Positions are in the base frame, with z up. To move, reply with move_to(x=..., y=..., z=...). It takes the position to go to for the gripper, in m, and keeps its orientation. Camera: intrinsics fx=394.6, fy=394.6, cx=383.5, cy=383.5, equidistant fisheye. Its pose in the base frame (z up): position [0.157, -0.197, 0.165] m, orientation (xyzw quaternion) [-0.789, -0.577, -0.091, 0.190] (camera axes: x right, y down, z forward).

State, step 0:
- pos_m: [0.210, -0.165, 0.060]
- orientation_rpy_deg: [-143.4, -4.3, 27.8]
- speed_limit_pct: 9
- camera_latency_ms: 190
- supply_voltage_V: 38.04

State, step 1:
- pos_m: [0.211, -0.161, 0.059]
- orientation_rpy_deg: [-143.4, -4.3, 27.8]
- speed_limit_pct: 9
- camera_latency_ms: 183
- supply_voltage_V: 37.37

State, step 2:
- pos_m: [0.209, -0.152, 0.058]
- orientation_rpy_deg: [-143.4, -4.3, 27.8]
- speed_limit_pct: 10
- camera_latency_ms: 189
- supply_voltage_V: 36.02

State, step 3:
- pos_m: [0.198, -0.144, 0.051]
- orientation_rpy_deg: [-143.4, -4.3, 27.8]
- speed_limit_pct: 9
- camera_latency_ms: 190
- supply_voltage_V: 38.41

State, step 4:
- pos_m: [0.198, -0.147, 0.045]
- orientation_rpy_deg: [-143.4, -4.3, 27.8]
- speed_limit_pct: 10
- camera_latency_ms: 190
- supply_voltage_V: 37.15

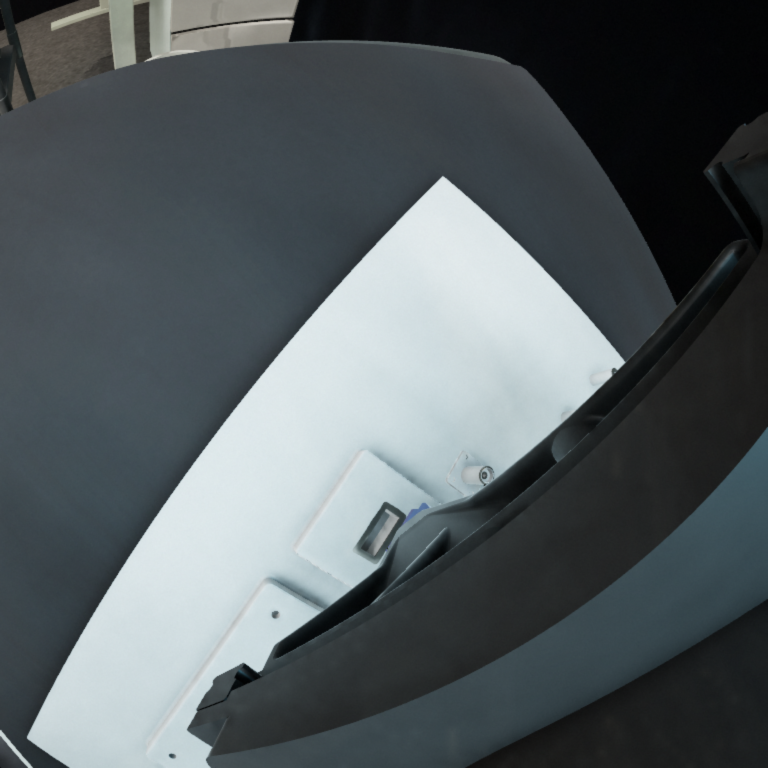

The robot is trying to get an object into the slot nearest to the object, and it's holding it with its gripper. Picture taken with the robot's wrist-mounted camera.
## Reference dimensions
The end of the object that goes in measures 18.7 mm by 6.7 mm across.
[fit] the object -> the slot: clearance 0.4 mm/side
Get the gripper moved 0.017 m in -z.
move_to(x=0.198, y=-0.147, z=0.028)
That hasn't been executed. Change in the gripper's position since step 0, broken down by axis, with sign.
[-0.012, 0.018, -0.015]
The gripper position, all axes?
[0.198, -0.147, 0.045]
